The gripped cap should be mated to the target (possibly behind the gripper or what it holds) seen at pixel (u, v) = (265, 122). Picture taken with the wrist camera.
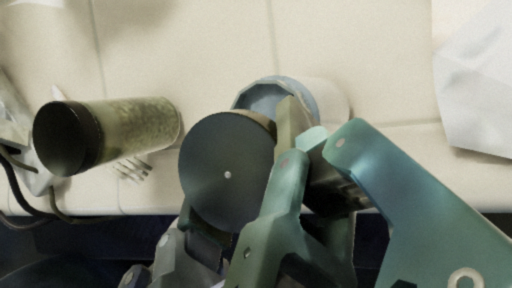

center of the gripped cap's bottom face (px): (243, 167)
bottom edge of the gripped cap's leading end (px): (262, 221)
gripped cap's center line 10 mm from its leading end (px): (231, 173)
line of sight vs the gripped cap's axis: 30 degrees
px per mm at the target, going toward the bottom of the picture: 2.2
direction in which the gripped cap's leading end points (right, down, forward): [0.42, -0.17, 0.89]
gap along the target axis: 28.6 mm
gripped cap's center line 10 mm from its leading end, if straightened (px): (231, 172)
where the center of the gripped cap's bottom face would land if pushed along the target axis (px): (272, 154)
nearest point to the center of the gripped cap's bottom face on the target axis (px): (235, 129)

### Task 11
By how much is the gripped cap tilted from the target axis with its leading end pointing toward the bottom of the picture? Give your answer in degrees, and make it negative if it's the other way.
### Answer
-2

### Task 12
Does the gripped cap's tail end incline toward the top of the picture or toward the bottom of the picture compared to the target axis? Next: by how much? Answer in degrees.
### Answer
2 degrees down

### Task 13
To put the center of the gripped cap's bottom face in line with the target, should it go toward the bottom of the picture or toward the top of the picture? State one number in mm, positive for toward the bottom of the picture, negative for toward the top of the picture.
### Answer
-14.6

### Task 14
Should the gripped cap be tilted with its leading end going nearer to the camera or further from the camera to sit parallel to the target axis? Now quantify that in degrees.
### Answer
1 degree further
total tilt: 2 degrees
